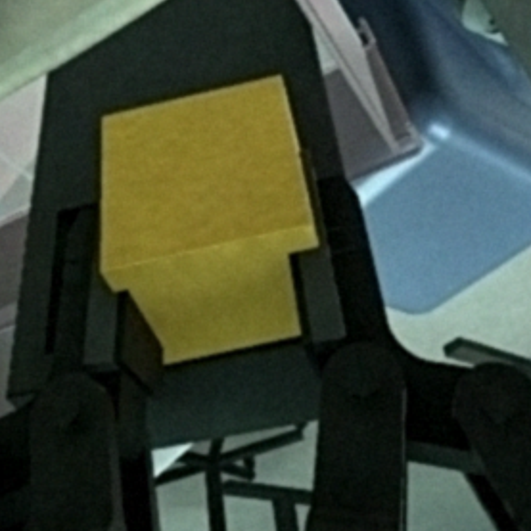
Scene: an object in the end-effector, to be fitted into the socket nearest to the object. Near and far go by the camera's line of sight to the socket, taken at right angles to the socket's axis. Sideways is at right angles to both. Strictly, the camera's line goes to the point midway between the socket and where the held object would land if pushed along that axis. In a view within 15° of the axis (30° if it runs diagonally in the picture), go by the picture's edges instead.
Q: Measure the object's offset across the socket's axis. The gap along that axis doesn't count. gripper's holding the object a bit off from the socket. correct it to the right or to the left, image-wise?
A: to the left

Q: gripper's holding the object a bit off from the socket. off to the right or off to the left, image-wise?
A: to the right

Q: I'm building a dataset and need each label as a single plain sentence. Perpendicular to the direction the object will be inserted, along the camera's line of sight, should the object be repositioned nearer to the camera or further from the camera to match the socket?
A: It should be repositioned further from the camera.

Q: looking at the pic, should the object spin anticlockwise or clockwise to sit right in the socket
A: clockwise

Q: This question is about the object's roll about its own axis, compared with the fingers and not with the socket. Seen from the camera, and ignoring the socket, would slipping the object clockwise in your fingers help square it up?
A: Yes

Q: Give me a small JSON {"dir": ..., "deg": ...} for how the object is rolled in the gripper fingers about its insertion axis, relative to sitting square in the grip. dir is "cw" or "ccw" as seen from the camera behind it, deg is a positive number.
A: {"dir": "ccw", "deg": 5.9}

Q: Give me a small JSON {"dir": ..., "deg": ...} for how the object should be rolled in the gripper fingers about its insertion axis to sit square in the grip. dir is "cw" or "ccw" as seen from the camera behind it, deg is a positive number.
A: {"dir": "cw", "deg": 5.9}
